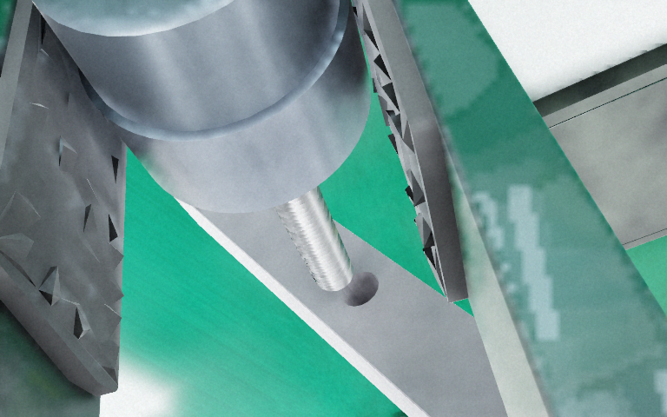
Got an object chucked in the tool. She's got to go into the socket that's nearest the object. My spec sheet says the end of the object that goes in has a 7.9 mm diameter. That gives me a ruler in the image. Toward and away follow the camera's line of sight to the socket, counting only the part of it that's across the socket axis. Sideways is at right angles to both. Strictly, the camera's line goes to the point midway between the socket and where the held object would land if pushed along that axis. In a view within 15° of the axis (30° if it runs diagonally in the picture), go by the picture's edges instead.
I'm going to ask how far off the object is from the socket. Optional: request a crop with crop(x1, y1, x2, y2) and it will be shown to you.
crop(200, 160, 410, 370)
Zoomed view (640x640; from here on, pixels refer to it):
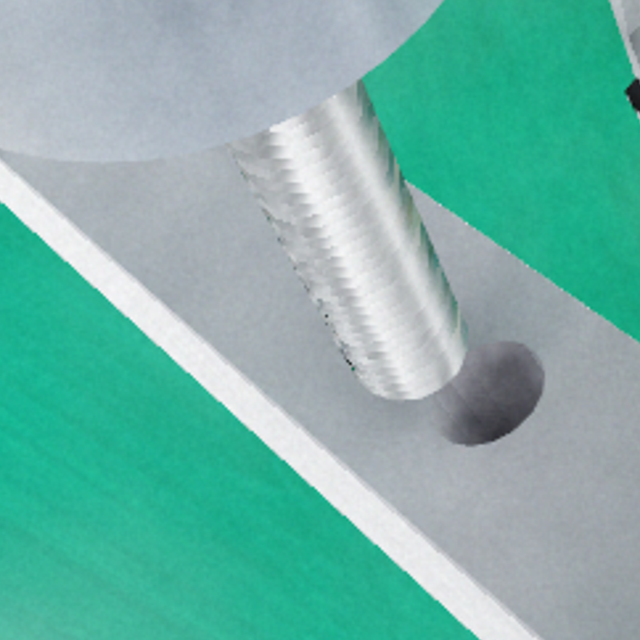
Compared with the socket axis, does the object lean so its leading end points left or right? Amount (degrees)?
left, 5°
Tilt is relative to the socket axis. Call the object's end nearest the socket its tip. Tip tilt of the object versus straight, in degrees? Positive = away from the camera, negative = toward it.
+22°
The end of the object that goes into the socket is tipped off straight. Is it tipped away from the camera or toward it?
away
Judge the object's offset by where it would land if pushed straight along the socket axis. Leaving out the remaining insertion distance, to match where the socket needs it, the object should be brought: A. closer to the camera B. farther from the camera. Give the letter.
B
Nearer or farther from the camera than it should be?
nearer
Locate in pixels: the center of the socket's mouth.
[487, 392]
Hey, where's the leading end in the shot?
[407, 341]
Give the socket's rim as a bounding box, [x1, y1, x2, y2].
[430, 341, 545, 445]
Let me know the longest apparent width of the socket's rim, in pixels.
125 px
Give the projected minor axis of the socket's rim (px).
89 px
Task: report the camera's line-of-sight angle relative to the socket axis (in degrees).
44°
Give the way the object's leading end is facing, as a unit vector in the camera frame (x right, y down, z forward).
[0.18, 0.44, 0.88]
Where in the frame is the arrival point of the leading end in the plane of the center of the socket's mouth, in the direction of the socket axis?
[482, 439]
